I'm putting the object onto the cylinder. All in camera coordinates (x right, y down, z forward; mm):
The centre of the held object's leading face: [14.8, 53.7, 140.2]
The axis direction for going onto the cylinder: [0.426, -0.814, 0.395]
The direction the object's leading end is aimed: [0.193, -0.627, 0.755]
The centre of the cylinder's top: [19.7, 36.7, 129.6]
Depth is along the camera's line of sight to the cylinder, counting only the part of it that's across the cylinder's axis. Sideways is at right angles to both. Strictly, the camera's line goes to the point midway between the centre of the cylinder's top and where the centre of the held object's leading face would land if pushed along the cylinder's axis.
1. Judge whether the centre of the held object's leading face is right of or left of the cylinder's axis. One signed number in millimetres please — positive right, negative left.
-1
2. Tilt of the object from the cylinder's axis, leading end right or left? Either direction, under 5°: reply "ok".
left
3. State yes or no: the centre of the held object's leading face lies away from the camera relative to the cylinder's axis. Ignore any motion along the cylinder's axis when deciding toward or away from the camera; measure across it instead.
yes
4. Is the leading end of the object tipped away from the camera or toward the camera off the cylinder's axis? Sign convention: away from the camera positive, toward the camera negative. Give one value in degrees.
24
